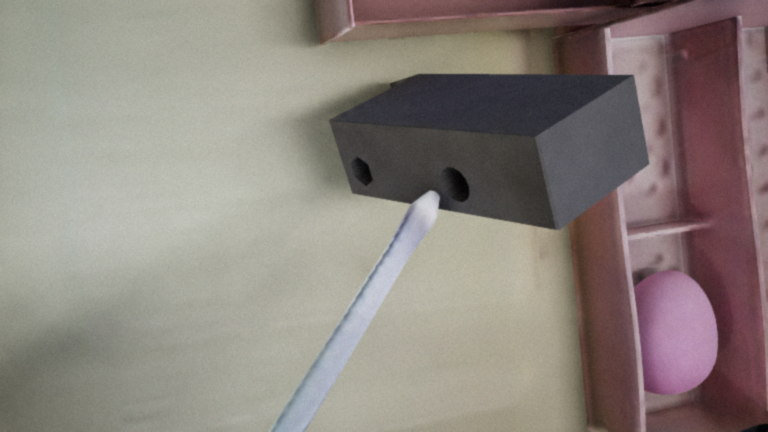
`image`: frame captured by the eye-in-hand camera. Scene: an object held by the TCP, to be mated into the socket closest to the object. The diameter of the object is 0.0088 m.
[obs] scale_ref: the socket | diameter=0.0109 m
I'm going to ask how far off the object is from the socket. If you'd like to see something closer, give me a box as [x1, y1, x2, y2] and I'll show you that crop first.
[310, 140, 500, 330]
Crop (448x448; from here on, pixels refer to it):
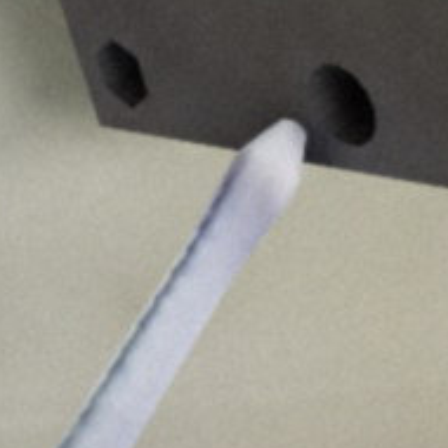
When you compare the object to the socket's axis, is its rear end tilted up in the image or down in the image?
Down
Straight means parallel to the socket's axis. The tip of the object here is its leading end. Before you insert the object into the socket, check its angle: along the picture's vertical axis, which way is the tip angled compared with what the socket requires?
Up
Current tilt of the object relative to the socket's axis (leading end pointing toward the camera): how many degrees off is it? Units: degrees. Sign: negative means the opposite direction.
-7
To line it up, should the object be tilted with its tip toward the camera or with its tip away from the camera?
Tilt it 7° with its tip toward the camera.
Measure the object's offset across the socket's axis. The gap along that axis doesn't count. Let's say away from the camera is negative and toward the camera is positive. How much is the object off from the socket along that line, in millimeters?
-10.7 mm
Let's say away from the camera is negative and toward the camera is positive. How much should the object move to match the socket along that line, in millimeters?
+10.7 mm
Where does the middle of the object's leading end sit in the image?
[291, 130]
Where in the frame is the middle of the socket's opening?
[342, 105]
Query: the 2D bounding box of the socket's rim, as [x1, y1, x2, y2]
[310, 64, 375, 146]
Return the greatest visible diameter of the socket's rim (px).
90
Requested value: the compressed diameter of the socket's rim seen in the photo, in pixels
54
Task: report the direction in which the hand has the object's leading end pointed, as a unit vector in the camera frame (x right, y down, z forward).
[0.45, -0.67, 0.59]
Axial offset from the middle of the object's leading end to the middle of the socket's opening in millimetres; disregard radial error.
0.7 mm
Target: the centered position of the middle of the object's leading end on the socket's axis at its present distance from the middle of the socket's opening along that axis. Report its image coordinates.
[338, 107]
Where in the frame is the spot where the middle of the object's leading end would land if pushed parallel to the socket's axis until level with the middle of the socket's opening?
[295, 128]
